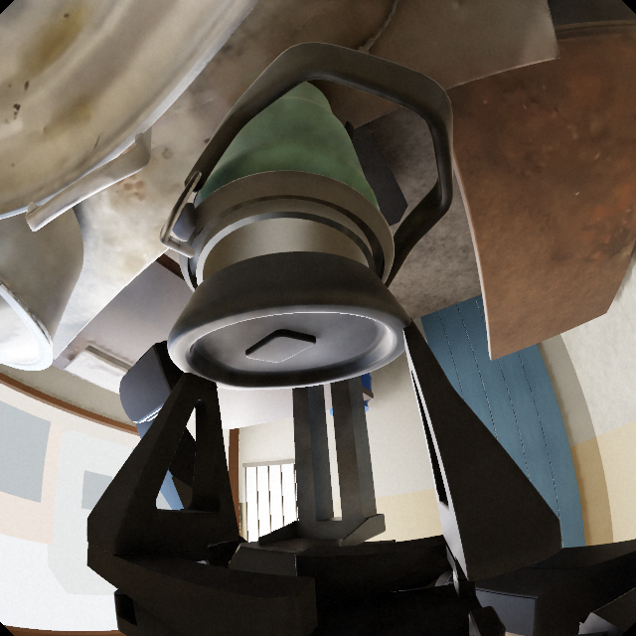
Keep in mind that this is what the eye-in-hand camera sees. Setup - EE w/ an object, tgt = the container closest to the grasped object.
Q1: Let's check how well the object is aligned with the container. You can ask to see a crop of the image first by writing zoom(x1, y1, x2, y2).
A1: zoom(140, 100, 440, 400)
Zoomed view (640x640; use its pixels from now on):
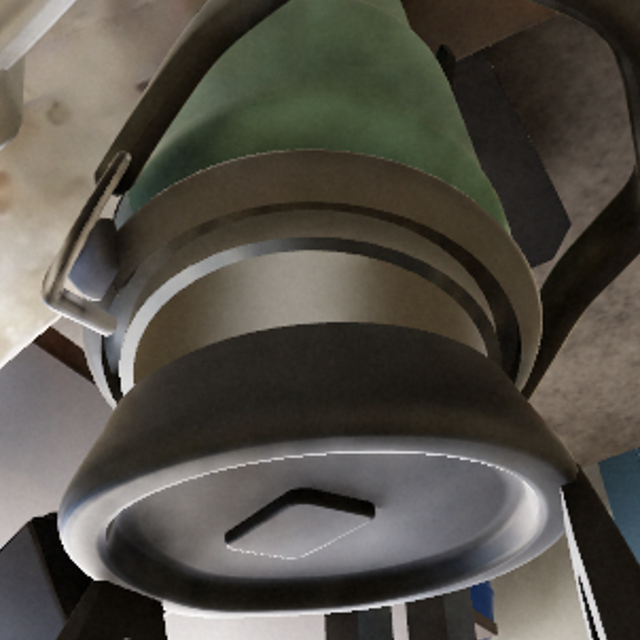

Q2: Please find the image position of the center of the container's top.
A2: (311, 395)

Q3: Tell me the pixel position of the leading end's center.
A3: (309, 455)

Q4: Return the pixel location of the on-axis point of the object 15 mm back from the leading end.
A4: (315, 533)

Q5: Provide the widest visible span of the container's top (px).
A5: 382 px

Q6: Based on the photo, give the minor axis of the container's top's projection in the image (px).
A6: 254 px

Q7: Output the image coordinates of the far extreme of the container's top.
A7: (311, 495)

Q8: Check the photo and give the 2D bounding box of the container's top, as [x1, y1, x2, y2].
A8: [119, 240, 501, 494]

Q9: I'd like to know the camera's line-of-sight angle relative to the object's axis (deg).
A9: 63.0°

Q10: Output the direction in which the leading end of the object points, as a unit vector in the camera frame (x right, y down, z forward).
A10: [-0.11, -0.89, 0.43]

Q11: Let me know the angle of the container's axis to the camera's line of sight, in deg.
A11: 50.1°

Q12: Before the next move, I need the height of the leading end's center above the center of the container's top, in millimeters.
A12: 8.3 mm

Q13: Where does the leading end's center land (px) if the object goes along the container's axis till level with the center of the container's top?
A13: (309, 419)

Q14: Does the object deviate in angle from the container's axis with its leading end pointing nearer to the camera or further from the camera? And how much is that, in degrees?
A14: nearer, 7.5°

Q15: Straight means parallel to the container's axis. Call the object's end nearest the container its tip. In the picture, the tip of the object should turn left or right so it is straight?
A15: right

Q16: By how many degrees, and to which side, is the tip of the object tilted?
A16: 3.3° to the left

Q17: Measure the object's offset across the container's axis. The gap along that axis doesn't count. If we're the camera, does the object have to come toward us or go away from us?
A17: toward us
